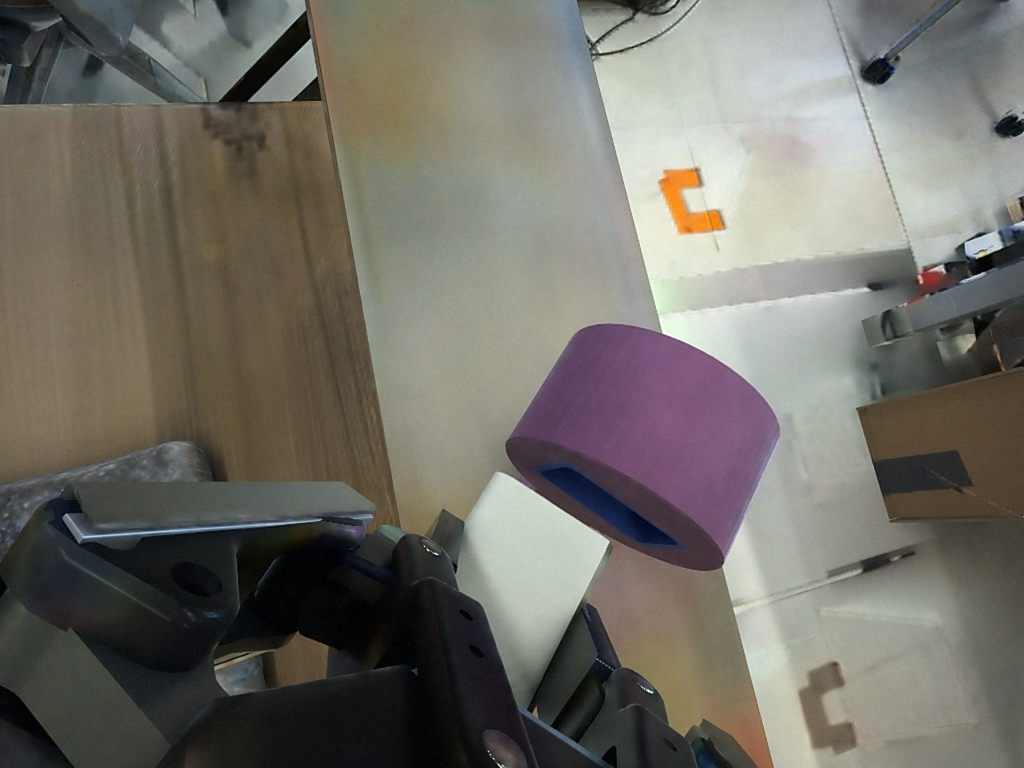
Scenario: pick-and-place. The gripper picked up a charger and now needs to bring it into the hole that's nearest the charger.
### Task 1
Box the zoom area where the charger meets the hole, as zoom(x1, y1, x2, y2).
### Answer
zoom(390, 310, 740, 660)
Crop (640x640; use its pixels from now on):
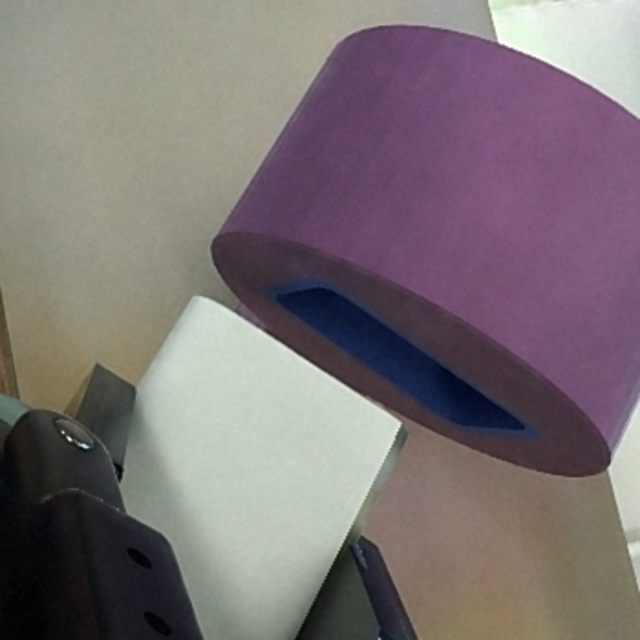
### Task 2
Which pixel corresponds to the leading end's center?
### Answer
[291, 370]
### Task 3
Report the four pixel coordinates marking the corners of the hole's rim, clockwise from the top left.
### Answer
[269, 296], [327, 284], [537, 431], [454, 425]
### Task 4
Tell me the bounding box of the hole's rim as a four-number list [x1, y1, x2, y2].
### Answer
[269, 284, 537, 431]
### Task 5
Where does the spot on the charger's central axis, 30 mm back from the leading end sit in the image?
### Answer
[190, 548]
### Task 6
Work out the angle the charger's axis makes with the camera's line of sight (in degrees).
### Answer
76.0 degrees
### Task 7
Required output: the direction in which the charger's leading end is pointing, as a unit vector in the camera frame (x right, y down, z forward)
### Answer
[0.50, -0.78, 0.38]
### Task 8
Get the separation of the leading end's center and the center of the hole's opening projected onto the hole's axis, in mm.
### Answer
13.1 mm
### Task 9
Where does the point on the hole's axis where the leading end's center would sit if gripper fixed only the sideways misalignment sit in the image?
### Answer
[358, 429]
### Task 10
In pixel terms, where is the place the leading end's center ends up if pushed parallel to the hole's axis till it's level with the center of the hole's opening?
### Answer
[332, 298]
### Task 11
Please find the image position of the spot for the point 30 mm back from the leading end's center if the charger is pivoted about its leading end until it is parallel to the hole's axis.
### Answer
[189, 548]
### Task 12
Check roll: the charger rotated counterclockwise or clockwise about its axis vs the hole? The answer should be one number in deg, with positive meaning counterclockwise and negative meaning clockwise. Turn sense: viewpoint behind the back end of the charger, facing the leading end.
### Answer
+11.5
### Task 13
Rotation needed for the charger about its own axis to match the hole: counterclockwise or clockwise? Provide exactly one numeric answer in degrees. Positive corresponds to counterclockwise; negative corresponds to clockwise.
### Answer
-11.5
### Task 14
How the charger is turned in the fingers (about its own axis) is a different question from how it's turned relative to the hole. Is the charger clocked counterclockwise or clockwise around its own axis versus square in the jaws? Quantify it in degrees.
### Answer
Counterclockwise, 7.7 degrees
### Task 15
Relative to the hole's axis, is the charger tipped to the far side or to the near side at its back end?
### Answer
Near side
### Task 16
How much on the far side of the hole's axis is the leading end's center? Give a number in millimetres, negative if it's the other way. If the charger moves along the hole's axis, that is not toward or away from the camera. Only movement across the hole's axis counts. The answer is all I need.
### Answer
-14.1
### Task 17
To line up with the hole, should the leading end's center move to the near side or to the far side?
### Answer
Far side
